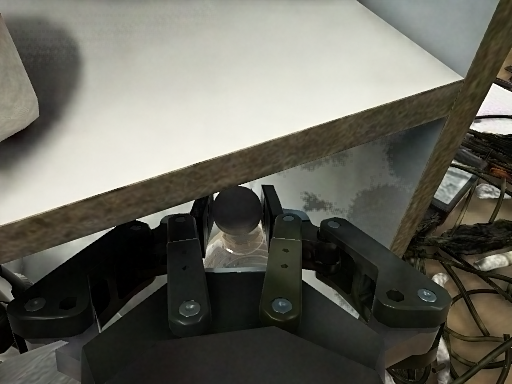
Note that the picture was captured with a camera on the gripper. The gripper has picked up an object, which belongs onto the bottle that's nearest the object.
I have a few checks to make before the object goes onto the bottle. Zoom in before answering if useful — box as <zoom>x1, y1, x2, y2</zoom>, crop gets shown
<zoom>180, 150, 280, 250</zoom>
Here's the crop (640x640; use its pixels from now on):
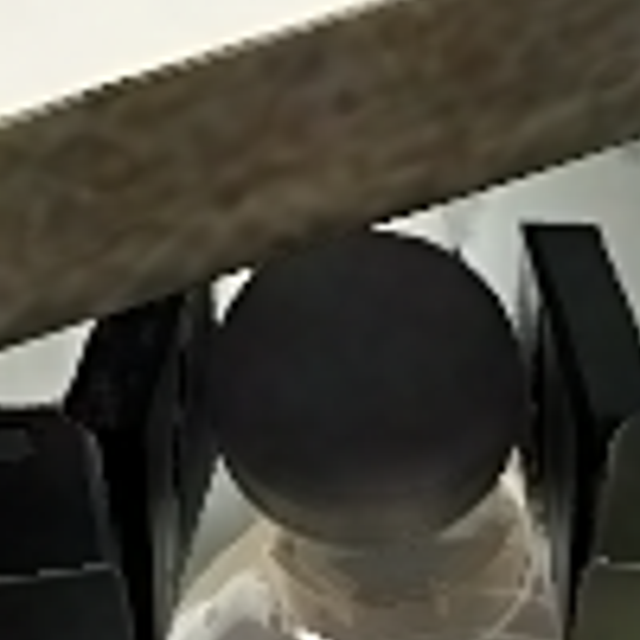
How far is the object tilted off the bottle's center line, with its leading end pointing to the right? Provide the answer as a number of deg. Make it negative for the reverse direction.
-3
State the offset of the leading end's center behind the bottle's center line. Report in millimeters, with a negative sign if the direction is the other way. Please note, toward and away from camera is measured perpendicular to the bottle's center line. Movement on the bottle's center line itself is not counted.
3
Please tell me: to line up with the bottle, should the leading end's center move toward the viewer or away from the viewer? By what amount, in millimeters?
toward, 3 mm
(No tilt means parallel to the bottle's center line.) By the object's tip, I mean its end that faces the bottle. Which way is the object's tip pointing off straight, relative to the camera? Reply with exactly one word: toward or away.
away
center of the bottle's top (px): (389,494)
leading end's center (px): (367,406)
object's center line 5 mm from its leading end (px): (365,384)
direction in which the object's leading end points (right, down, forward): [-0.03, 0.43, 0.90]
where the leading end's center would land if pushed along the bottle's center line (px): (378,469)
